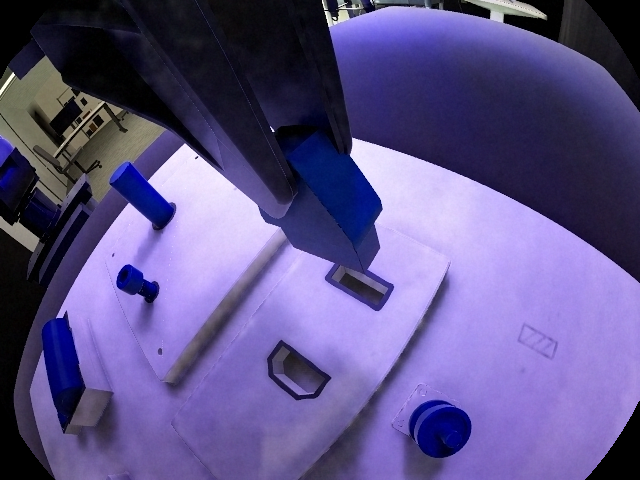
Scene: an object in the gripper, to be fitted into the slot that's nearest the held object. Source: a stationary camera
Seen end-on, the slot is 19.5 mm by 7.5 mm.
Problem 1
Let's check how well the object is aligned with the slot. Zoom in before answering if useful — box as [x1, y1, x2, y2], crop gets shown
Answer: [160, 90, 460, 390]
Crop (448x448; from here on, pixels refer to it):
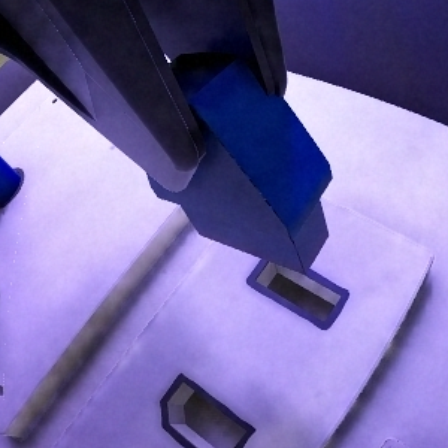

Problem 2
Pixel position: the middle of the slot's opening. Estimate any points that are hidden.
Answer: [297, 287]

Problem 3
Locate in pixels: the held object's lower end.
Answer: [260, 235]

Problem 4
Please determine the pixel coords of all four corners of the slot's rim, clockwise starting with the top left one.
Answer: [272, 255], [342, 295], [324, 322], [254, 280]

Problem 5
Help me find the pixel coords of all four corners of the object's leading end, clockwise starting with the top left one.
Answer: [224, 203], [329, 234], [305, 275], [199, 235]

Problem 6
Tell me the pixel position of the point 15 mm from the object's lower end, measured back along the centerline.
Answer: [221, 152]

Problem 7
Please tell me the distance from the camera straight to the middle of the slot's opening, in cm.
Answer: 8.5 cm

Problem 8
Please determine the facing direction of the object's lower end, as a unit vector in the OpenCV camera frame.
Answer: [0.32, 0.64, 0.70]

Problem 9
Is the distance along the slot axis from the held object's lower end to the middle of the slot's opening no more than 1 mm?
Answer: No

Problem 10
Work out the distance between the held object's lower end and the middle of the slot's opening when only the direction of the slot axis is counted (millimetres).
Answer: 35

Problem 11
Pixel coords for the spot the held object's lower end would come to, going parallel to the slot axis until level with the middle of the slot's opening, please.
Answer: [286, 308]

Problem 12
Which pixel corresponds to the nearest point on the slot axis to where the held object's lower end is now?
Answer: [277, 204]

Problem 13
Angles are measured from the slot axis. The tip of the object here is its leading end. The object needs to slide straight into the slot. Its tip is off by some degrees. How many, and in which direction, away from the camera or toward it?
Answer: 12 degrees, toward the camera.

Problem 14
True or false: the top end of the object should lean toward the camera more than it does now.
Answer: True

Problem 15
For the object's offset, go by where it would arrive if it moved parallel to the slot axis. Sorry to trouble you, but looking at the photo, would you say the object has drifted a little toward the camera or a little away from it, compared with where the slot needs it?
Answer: toward

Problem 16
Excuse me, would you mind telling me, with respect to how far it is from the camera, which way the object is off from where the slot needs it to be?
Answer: Too near the camera

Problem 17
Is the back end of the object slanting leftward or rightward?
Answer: It slants leftward.

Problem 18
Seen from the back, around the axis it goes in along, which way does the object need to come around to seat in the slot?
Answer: Clockwise

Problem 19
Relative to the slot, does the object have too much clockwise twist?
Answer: No.

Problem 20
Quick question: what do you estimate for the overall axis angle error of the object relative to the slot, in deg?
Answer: 13
